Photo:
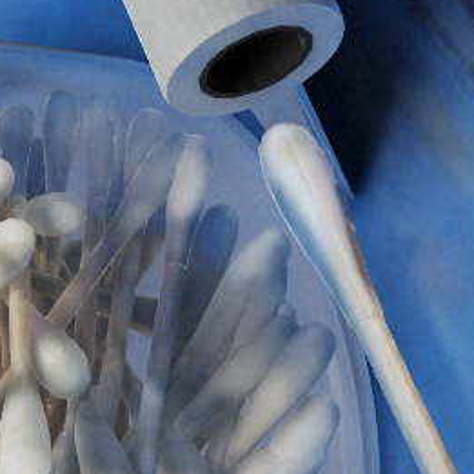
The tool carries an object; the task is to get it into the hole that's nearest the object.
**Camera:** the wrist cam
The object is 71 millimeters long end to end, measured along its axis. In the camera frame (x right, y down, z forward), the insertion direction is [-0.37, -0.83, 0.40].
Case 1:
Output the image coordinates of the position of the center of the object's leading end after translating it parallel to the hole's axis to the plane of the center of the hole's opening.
(260,93)
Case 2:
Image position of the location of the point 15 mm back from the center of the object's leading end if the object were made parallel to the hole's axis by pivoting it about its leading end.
(368,322)
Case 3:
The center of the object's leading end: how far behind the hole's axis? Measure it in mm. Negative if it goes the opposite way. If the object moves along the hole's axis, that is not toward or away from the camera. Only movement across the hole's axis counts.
+5
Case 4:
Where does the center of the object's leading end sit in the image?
(276,128)
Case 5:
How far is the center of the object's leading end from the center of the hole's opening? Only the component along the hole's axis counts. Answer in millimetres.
3 mm
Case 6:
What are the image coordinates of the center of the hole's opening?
(256,63)
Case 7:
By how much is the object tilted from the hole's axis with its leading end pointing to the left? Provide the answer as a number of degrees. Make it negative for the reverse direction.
0
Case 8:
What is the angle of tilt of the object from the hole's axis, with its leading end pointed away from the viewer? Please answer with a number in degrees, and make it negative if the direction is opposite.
0
